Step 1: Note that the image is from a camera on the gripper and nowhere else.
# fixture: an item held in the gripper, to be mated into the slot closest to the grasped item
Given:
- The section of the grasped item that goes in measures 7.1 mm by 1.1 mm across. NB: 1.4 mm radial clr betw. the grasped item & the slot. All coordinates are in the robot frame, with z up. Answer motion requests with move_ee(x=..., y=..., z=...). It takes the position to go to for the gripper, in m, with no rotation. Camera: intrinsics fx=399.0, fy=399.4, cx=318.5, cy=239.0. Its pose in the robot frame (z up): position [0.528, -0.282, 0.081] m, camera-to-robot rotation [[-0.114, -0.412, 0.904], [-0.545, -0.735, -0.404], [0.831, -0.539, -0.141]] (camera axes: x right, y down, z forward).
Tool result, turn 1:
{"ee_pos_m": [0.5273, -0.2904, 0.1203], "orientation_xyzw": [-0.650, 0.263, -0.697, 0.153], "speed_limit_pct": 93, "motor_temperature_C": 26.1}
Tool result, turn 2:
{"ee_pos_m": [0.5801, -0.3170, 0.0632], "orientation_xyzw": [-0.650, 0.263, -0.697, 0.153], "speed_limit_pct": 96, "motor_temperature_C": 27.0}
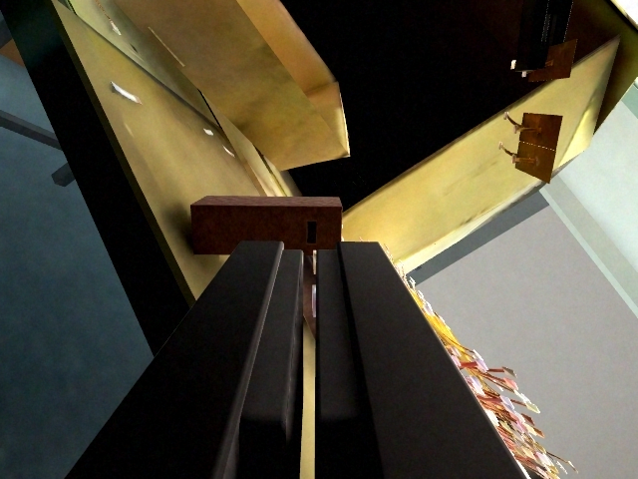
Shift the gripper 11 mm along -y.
move_ee(x=0.5801, y=-0.3280, z=0.0632)
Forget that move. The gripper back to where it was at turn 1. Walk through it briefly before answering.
Now at [0.5801, -0.3170, 0.0632]
Move by [-0.0528, 0.0266, 0.0571]
x: 0.5801 - 0.0528 = 0.5273
y: -0.3170 + 0.0266 = -0.2904
z: 0.0632 + 0.0571 = 0.1203
Answer: move_ee(x=0.5273, y=-0.2904, z=0.1203)
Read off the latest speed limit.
96%
